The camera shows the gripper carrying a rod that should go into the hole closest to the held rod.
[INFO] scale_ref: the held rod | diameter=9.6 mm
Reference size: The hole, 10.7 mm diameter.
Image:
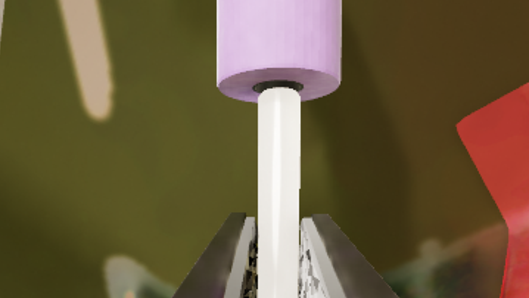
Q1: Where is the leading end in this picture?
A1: (279, 92)
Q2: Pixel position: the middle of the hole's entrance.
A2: (277, 88)
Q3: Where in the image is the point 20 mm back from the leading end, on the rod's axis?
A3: (278, 180)
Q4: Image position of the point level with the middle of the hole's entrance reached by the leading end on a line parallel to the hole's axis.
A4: (279, 85)
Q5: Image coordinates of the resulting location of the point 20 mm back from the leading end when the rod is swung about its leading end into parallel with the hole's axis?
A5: (278, 180)
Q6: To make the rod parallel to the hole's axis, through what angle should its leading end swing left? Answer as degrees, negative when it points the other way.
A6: 0
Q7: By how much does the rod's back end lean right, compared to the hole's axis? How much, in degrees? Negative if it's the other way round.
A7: 0
